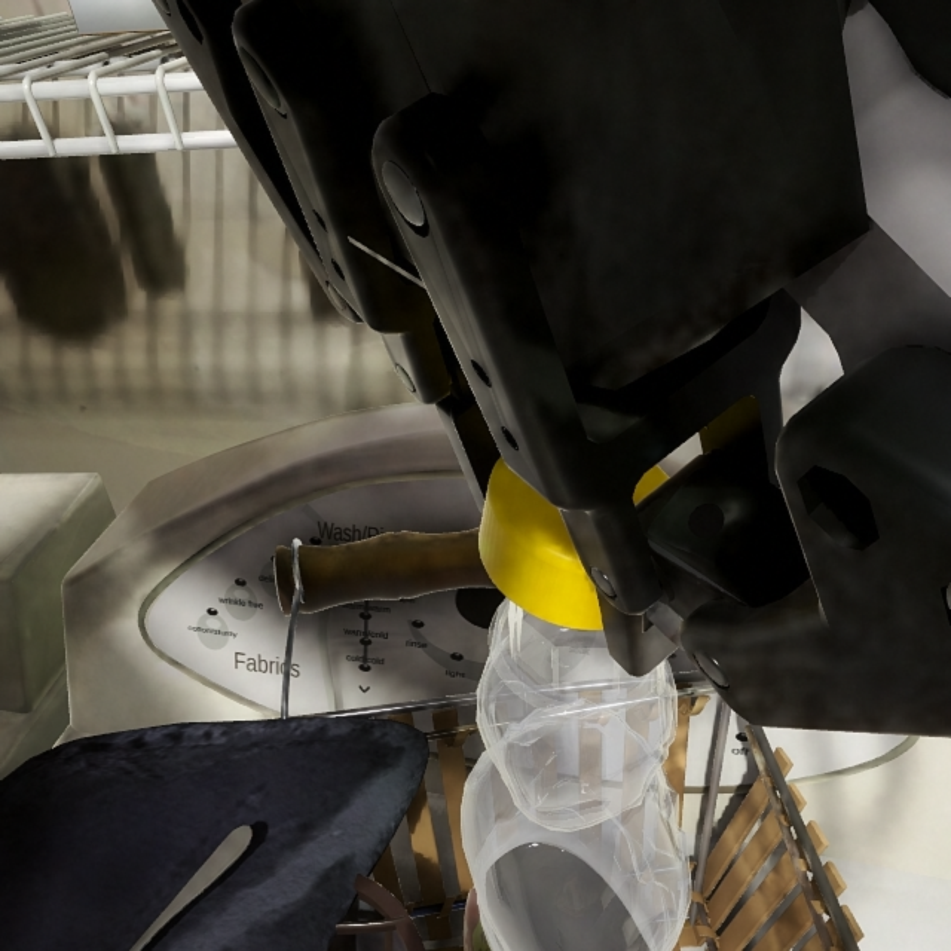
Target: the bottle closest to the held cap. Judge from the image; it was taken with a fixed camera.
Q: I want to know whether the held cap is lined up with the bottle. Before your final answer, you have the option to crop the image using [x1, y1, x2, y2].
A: [470, 430, 760, 720]
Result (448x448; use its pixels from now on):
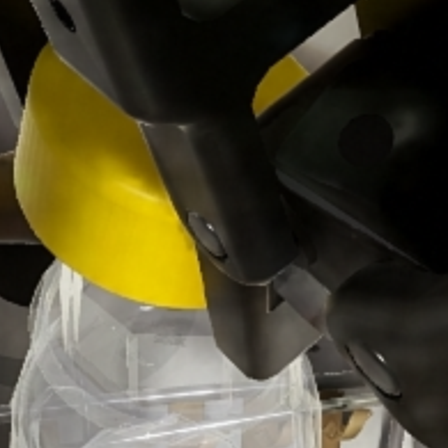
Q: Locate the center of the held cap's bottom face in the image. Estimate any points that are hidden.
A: [159, 190]
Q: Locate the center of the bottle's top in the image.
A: [180, 255]
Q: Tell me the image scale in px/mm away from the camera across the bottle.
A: 5.9
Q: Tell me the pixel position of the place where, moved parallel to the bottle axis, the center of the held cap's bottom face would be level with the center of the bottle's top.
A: [159, 245]
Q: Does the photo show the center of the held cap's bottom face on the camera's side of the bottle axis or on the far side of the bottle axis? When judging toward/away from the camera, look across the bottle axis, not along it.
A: far side
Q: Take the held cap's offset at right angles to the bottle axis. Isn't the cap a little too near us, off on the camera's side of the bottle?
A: No
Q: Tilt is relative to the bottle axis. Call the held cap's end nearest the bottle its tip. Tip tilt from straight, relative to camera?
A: 3° away from the camera.
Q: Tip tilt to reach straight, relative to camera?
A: 3° toward the camera.
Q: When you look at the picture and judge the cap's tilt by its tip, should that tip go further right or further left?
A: The tip should go further right.
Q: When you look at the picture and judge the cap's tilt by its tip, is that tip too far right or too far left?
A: The tip is too far left.
